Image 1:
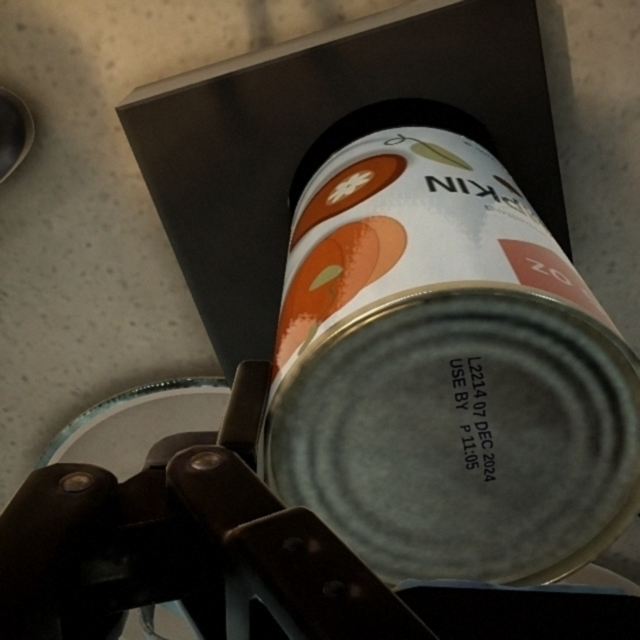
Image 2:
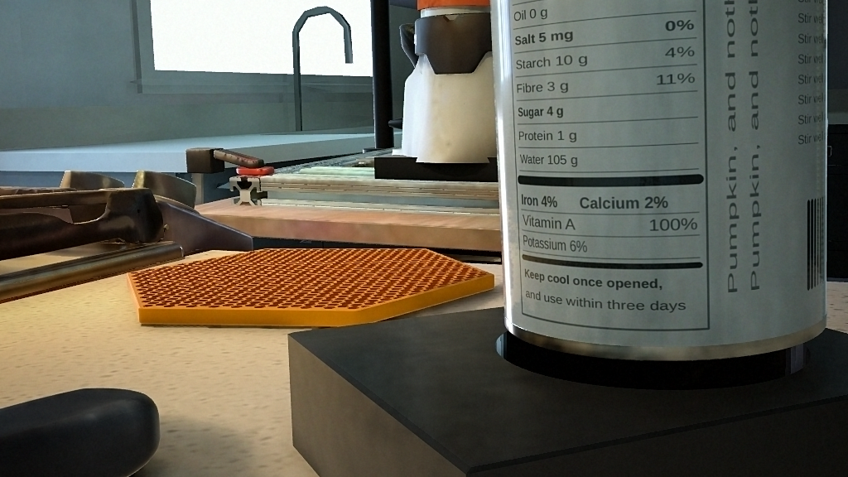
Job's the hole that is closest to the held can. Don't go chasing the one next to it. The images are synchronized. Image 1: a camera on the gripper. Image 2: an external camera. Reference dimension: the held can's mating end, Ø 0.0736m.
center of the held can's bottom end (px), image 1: (407, 241)
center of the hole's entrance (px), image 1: (402, 216)
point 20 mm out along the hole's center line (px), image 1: (410, 239)
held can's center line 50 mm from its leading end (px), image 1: (424, 314)
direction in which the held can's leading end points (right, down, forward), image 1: [0.01, -0.47, 0.88]
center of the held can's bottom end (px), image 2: (659, 319)
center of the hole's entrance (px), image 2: (647, 344)
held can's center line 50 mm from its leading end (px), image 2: (654, 107)
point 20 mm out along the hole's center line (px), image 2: (647, 264)
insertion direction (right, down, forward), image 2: [0.03, 0.99, 0.14]
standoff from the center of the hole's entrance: 7.6 mm
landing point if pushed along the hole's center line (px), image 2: (658, 350)
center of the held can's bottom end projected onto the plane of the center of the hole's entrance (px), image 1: (404, 232)

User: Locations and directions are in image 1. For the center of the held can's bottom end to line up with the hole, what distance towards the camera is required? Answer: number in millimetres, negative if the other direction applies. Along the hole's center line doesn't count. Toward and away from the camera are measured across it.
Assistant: 5.6

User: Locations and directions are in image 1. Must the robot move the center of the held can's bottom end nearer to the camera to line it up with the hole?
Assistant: yes

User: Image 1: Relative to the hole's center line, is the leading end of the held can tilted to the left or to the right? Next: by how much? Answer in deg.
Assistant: right, 2°

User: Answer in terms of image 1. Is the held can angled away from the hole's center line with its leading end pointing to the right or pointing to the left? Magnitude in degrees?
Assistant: right, 2°

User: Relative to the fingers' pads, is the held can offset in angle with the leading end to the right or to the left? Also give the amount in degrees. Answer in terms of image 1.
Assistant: 0°
